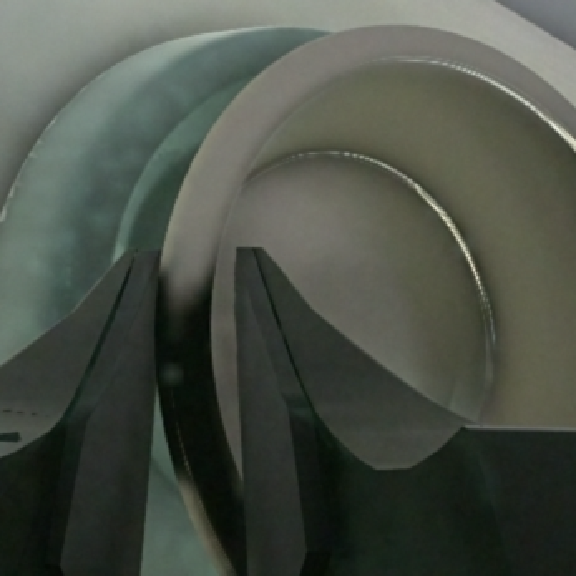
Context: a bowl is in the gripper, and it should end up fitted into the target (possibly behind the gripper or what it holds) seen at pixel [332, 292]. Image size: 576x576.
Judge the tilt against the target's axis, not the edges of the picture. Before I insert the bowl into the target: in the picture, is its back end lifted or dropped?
Lifted
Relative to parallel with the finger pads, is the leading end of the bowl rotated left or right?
Left
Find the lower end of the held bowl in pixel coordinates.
(346, 330)
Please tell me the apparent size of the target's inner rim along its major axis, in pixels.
487 px
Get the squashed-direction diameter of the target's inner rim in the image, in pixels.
403 px
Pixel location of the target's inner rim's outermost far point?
(511, 328)
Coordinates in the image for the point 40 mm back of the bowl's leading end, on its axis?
(456, 329)
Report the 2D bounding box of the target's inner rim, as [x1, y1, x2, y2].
[106, 64, 511, 549]
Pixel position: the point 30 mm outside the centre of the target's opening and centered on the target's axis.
(405, 303)
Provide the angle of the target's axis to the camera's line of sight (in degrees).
33°
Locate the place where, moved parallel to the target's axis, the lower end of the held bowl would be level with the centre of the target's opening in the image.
(329, 326)
